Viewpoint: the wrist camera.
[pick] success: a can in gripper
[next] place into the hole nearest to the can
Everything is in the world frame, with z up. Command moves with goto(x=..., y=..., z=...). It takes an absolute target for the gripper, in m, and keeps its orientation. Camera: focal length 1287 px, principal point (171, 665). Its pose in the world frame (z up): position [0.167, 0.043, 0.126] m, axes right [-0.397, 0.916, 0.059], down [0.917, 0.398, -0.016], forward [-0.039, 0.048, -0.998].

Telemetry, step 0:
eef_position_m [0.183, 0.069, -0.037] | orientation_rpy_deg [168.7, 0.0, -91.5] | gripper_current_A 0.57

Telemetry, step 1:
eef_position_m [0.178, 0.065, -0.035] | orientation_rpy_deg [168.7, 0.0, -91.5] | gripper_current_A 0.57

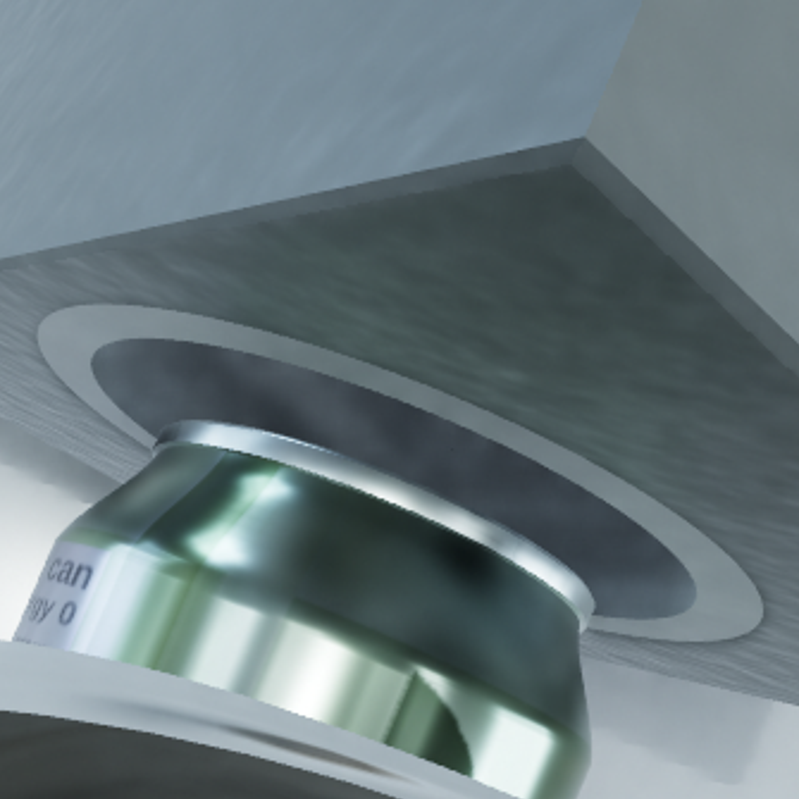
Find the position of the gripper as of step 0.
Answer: [0.183, 0.069, -0.037]

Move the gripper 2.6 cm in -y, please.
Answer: goto(x=0.178, y=0.039, z=-0.035)
